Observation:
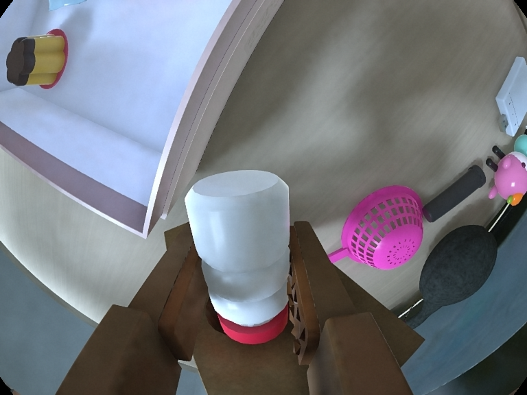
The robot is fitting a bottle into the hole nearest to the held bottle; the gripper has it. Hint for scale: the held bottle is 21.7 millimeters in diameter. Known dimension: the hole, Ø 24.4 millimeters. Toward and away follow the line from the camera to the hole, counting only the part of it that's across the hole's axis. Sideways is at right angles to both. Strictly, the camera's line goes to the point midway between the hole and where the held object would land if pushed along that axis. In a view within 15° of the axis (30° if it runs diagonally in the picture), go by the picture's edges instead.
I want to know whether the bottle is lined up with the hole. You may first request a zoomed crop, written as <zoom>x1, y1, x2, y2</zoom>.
<zoom>80, 75, 400, 395</zoom>
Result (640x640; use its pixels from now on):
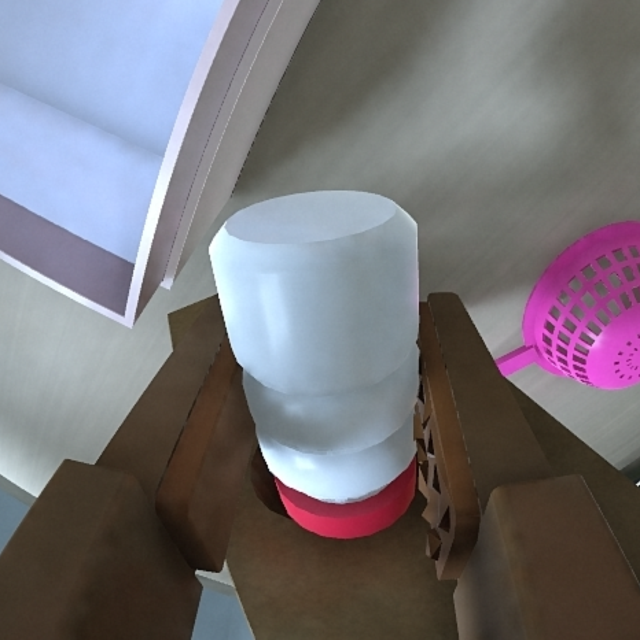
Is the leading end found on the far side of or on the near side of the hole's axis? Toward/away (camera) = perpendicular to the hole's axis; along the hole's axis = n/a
Near side
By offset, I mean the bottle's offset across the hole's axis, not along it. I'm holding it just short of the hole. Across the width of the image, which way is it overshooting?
To the right.
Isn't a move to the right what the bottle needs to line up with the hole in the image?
No
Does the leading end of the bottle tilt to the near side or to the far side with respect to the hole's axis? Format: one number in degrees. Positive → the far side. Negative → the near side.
-4
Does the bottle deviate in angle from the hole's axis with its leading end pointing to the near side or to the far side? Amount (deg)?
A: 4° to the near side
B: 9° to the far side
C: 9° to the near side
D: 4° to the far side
A
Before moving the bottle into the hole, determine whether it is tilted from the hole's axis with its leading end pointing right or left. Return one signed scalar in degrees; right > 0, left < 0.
-8
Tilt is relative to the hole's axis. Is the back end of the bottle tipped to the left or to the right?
right
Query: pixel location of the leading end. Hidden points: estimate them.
[348, 486]
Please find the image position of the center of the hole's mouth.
[315, 460]
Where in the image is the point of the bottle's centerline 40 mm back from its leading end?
[314, 248]
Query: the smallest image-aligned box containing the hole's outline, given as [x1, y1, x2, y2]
[250, 409, 383, 520]
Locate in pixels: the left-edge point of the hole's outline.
[251, 484]
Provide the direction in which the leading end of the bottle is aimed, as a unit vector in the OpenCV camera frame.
[0.07, 0.93, 0.36]
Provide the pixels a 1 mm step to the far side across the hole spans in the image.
4.4
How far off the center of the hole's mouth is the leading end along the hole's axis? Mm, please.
4.2 mm
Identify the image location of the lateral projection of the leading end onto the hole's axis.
[309, 447]
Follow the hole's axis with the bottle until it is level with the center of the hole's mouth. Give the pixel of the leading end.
[353, 498]
